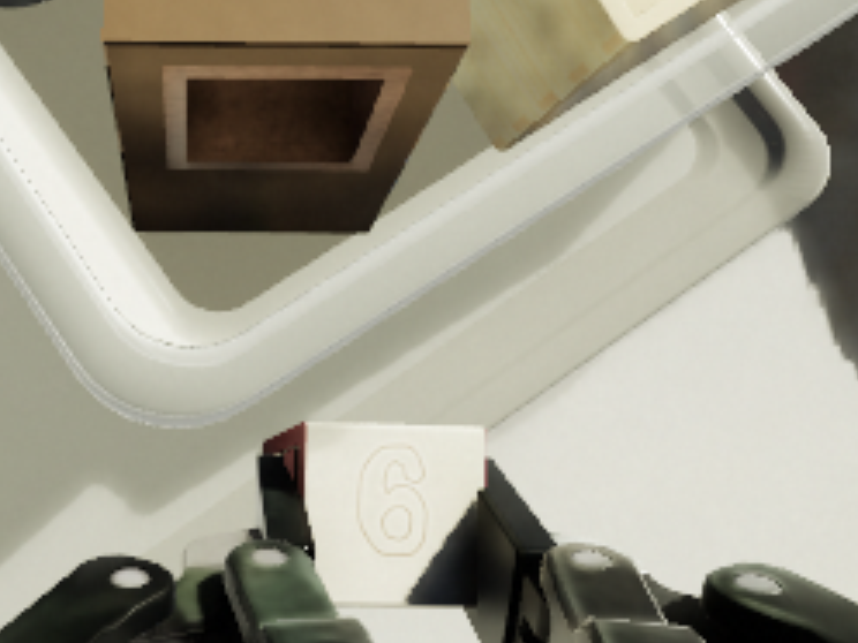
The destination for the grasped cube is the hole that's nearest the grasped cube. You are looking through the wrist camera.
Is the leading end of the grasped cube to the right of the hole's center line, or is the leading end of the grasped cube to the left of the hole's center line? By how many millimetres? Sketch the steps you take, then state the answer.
Leading end at (365, 434), hole at (276, 124)
Gap along the axis ≈ 59.0 mm
Pushed straight in, it lands at (363, 115)
Its miss has a component of 87.5 px to the right
Scale that way ≈ 5.47 px/mm
Offset = 87.5 / 5.47 = 16.0 mm
Final answer: Right, 16.0 mm
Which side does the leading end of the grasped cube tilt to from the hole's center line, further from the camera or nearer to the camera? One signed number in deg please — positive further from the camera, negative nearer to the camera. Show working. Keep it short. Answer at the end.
If it were straight, the grasped cube would be seen about 82° from end-on
It's seen about 83° from end-on
Its tail end leans 83 - 82 = 1° further from the camera, so its leading end points nearer to the camera
Final answer: -1
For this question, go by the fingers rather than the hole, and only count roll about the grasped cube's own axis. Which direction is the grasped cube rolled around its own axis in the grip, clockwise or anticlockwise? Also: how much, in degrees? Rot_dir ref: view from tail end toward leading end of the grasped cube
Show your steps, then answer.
Across its leading end, its midline runs from (281, 431) to (447, 437)
Square in the fingers, that would run from (279, 433) to (451, 435)
So it's rolled about 9° clockwise
Final answer: Clockwise, 9 deg
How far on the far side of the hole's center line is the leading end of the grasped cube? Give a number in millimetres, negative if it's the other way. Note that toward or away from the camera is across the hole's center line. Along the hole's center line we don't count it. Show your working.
Leading end at (365, 434), hole at (276, 124)
Gap along the axis ≈ 59.0 mm
Pushed straight in, it lands at (363, 115)
Its miss has a component of 3.9 px nearer to the camera
Scale that way ≈ 2.52 px/mm
Offset = 3.9 / 2.52 = 1.5 mm
Final answer: -1.5
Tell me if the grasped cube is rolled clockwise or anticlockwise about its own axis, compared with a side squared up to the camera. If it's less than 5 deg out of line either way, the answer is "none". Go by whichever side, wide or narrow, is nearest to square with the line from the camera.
Clockwise
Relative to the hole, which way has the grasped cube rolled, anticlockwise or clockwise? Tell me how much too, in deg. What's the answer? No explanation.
Clockwise, 9 deg
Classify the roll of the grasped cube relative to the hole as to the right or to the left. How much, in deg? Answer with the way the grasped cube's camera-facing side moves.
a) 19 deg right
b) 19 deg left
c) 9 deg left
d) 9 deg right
d
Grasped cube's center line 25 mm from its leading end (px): (365, 576)
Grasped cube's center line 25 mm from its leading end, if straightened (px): (365, 576)
